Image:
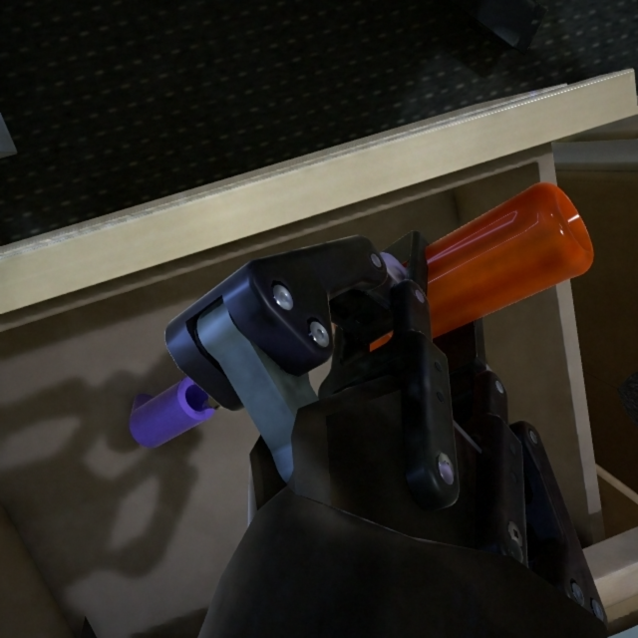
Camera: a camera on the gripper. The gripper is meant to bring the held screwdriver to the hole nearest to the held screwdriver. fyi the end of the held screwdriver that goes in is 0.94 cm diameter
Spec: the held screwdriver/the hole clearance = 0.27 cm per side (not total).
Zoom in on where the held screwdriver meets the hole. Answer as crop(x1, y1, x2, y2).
crop(140, 360, 240, 460)
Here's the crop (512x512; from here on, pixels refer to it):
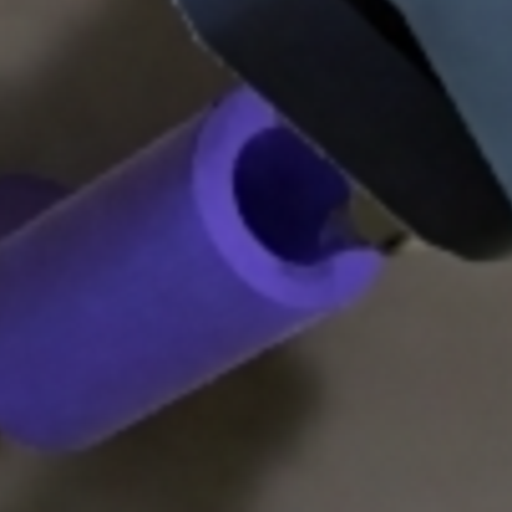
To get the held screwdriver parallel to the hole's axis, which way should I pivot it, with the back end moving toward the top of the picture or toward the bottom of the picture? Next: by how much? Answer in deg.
up, 2°
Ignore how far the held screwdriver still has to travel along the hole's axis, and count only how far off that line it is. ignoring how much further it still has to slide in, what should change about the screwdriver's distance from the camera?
make it farther
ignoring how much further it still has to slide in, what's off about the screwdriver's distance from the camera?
it's too close
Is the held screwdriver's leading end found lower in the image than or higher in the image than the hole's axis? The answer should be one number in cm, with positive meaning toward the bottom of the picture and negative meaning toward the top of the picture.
0.6
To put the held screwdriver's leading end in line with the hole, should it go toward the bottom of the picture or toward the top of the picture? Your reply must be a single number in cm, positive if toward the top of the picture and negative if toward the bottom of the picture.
0.6
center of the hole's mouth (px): (293, 195)
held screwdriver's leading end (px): (322, 245)
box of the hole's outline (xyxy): [232, 126, 352, 265]
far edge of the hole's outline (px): (340, 168)
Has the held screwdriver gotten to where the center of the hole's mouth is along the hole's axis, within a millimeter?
no
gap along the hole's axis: 0.6 cm
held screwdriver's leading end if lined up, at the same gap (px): (332, 172)
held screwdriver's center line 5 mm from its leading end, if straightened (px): (354, 227)
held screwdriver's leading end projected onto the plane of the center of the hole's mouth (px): (283, 268)
